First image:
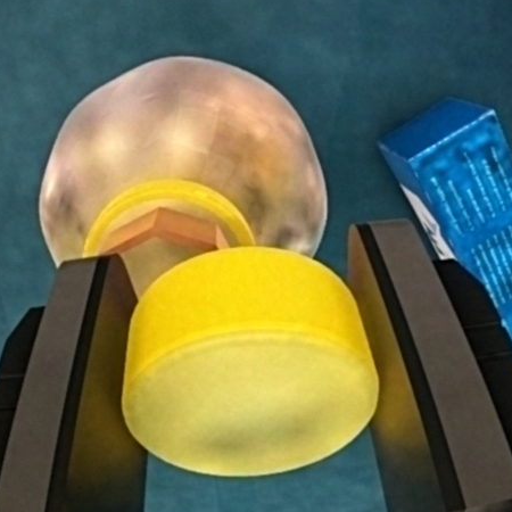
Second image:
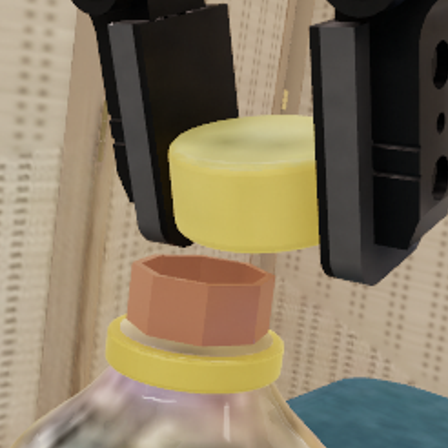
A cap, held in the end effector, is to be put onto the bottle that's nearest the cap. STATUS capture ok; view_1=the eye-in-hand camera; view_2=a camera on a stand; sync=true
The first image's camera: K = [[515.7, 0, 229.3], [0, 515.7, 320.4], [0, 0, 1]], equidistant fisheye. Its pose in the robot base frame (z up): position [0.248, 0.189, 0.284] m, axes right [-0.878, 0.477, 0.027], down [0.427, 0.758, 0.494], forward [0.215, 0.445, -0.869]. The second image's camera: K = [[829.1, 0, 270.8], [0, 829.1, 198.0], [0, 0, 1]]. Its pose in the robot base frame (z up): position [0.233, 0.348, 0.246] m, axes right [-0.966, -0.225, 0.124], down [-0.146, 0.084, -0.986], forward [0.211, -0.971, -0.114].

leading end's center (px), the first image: (244, 331)
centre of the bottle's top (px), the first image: (163, 304)
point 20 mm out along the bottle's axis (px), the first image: (149, 385)
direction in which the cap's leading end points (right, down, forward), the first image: [-0.05, -0.72, 0.69]
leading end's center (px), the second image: (268, 219)
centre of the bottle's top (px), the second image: (204, 268)
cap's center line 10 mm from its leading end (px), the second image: (264, 159)
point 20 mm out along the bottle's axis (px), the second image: (218, 151)
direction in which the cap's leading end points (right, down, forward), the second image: [0.05, 0.94, 0.34]
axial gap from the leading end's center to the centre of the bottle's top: 10.6 mm
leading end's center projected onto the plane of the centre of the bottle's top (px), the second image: (259, 284)
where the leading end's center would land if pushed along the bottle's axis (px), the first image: (241, 294)

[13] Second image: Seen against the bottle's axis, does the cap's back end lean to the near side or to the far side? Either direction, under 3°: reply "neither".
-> near side

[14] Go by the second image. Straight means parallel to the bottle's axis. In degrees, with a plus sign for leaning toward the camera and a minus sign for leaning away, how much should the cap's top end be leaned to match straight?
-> -13°

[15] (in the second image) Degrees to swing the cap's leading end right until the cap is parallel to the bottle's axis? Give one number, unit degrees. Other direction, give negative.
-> -10

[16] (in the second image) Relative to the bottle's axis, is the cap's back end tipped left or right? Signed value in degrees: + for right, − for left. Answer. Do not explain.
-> -10

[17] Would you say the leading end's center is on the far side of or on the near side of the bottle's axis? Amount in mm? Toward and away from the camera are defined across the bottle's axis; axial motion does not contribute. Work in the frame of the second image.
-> 6.8 mm to the near side

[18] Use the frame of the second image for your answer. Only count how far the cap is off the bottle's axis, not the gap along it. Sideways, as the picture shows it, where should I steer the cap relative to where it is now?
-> Further left

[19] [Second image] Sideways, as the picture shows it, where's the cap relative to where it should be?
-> Too far right
